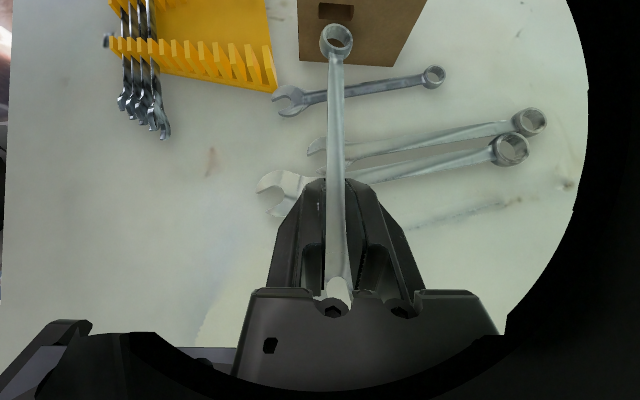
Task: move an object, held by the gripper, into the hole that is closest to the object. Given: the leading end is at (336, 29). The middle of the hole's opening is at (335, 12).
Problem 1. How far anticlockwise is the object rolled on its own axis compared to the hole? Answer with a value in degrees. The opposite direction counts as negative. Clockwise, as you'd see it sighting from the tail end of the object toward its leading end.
-8
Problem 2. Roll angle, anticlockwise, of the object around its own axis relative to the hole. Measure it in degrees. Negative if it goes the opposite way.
-8
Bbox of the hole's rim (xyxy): [317, 2, 355, 21]
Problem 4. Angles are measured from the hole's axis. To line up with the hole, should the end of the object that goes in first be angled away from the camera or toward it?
toward
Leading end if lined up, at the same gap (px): (335, 18)
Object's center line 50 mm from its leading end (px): (335, 110)
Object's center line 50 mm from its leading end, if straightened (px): (334, 112)
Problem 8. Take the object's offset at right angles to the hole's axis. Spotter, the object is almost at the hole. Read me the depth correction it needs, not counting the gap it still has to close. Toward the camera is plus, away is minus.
+6.2 mm
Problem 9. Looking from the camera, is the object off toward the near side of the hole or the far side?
Far side
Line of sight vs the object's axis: 41°
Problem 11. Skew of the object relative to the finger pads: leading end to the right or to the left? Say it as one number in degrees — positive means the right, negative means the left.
+1
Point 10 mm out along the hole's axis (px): (335, 28)
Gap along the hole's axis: 3.9 mm
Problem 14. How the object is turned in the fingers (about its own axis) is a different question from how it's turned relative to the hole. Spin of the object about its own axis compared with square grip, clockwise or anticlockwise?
Clockwise
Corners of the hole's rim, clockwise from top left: (318, 2), (355, 5), (351, 21), (317, 18)
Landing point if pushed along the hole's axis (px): (336, 23)
